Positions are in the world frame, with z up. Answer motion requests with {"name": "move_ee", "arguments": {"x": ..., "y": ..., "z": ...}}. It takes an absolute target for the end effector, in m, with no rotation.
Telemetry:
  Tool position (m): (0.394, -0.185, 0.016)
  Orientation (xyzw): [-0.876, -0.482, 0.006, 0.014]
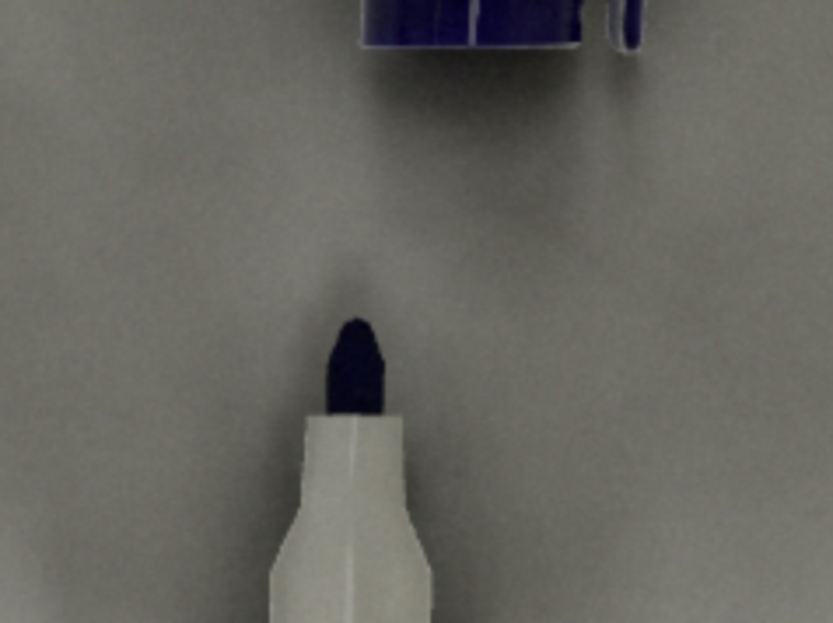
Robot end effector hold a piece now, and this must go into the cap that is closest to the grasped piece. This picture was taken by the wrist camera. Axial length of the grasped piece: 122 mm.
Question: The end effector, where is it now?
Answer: (0.394, -0.185, 0.016)

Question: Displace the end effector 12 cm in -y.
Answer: {"name": "move_ee", "arguments": {"x": 0.394, "y": -0.305, "z": 0.016}}
